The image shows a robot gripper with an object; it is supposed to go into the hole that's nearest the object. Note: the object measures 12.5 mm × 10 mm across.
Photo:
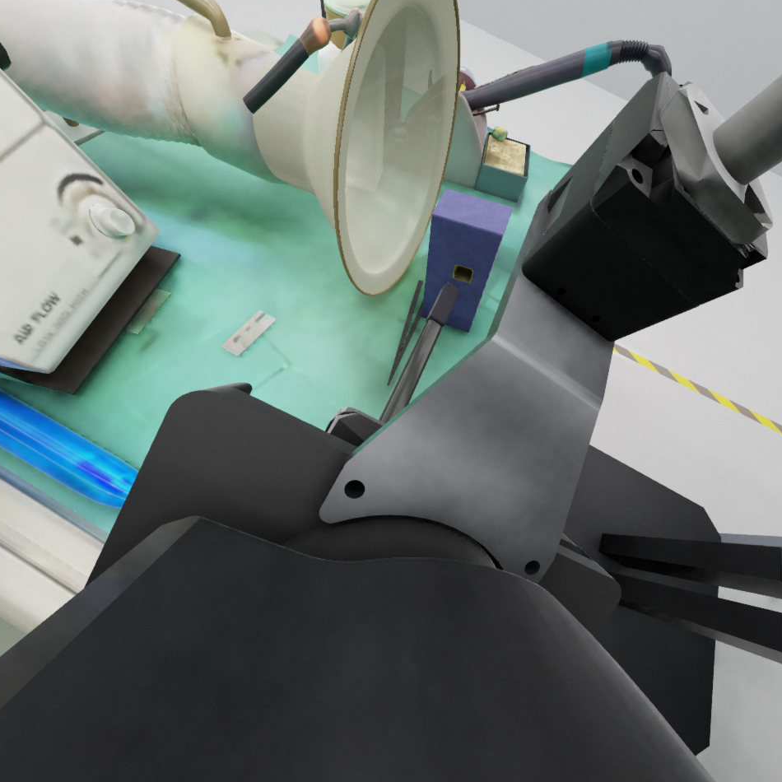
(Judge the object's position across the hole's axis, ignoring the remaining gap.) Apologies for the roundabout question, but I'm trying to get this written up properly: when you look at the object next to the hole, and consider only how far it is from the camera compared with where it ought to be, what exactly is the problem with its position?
It's too close to the camera
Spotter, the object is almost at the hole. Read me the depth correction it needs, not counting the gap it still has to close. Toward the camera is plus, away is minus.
-3.8 mm
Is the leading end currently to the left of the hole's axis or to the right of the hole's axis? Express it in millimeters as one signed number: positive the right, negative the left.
-3.5
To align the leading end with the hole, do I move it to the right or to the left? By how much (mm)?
3.5 mm right
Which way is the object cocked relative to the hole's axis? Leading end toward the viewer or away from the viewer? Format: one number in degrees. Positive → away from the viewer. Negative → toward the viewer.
+1
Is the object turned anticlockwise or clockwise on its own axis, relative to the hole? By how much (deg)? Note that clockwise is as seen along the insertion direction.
23° clockwise
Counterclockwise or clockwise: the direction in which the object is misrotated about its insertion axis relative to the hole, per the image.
clockwise
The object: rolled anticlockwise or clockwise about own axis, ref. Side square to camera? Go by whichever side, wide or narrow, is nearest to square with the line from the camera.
Clockwise
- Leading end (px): [451, 289]
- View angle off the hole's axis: 40°
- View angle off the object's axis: 42°
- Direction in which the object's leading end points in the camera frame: [0.37, -0.85, 0.38]
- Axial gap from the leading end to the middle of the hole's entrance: 24.3 mm
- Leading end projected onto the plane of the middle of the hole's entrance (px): [460, 268]
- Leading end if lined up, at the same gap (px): [453, 294]
